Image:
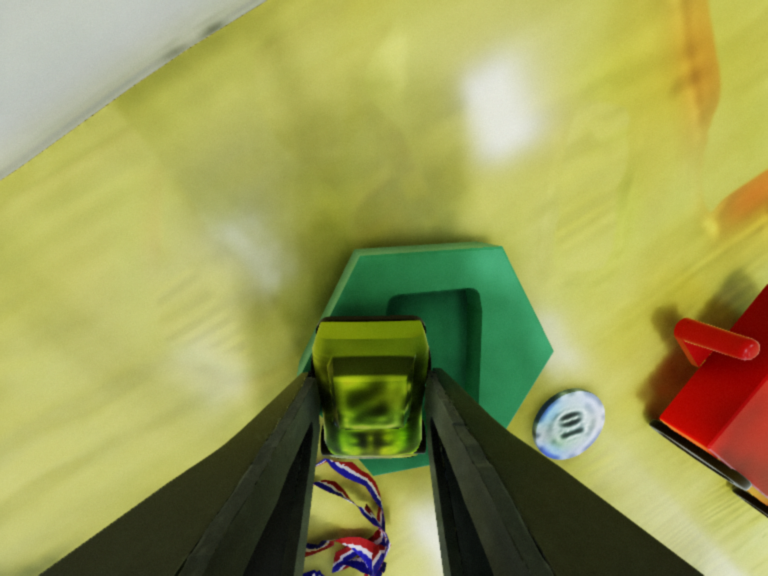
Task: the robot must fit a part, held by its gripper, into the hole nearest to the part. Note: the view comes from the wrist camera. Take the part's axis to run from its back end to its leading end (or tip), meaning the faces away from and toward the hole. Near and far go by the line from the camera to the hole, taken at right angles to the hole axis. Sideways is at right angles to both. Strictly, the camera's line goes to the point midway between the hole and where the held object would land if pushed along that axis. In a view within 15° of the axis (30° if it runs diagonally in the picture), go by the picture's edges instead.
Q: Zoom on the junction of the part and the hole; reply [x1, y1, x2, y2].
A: [120, 186, 510, 576]
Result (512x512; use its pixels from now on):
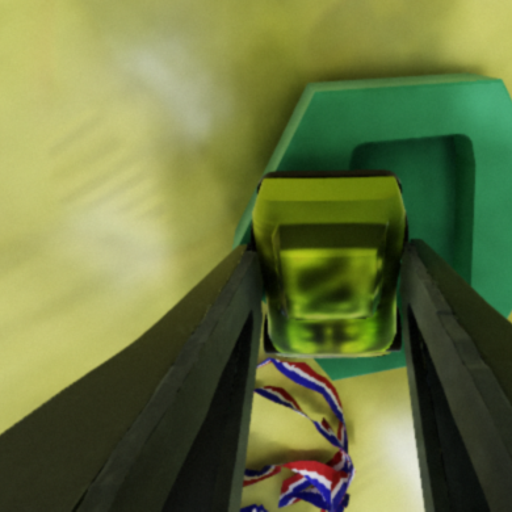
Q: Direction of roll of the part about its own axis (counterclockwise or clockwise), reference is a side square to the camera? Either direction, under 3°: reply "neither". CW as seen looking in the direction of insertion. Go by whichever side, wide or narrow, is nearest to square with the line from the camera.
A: neither
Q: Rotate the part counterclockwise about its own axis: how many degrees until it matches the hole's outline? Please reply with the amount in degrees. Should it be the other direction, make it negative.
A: 1
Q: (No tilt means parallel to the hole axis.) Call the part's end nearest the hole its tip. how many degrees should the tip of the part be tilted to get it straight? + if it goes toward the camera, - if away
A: -5°
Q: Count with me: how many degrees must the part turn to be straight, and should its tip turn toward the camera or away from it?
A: 5 degrees, away from the camera.
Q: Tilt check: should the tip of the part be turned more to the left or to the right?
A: left
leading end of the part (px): x=332, y=266
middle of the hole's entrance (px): x=413, y=239
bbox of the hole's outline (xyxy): [345, 132, 477, 339]
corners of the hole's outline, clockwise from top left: x=345, y=144, x=477, y=132, x=469, y=318, x=353, y=339
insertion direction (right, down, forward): [-0.19, -0.23, 0.95]
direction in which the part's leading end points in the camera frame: [-0.02, -0.40, 0.92]
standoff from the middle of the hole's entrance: 8 mm
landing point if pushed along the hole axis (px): x=327, y=250
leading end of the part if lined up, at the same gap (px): x=423, y=253
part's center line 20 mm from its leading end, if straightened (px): x=346, y=319
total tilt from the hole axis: 14°
